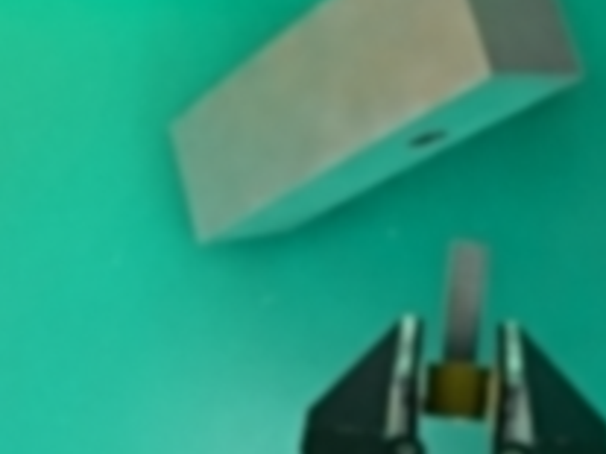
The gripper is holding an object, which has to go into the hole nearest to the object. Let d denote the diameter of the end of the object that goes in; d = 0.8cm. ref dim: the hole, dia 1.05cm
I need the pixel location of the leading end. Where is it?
(469, 245)
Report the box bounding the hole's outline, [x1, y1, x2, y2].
[404, 131, 448, 147]
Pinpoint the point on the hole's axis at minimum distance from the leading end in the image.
(460, 250)
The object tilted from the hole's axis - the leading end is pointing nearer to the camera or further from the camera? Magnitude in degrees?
6 degrees further
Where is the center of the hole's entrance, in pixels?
(426, 139)
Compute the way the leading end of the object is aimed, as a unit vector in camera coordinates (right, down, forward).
[0.08, -0.98, 0.21]
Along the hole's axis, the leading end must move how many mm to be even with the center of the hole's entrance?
26.8 mm
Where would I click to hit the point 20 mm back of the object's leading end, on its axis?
(461, 335)
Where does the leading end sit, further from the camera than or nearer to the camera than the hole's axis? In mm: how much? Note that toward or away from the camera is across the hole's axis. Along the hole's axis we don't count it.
Hard to tell from this view: somewhere between 9.0 mm nearer and 4.0 mm further. A closer look or another angle would help.
